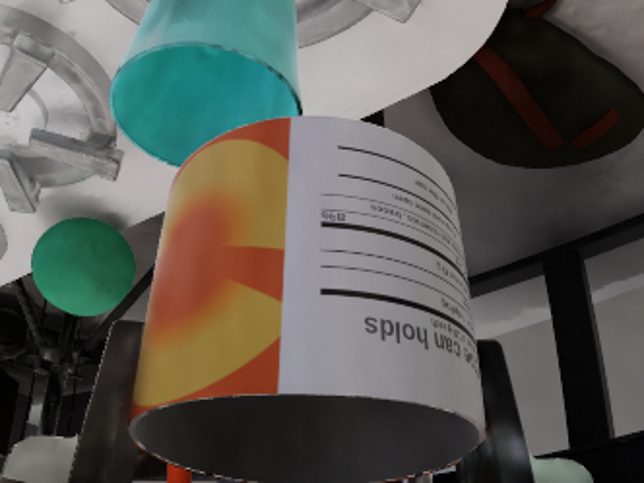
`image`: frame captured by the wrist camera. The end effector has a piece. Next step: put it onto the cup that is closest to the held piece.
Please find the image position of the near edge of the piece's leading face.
(333, 112)

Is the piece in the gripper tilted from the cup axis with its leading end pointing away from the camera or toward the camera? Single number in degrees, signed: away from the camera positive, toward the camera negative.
+4

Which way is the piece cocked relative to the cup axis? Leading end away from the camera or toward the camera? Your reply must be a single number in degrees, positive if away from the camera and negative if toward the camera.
+4

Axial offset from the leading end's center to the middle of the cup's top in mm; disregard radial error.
23.7 mm

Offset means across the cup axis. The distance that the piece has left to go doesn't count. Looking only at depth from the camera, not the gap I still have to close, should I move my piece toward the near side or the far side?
Toward the near side.

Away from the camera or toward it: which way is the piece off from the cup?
away

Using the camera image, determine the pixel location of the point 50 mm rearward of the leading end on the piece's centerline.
(307, 427)

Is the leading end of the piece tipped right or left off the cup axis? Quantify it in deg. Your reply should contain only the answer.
0°

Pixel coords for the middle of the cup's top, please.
(204, 116)

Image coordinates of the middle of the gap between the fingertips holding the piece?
(309, 342)

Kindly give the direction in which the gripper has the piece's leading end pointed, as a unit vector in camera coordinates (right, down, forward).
[0.05, -0.72, 0.69]

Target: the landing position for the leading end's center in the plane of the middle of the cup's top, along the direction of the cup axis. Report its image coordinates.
(314, 133)

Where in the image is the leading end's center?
(311, 214)
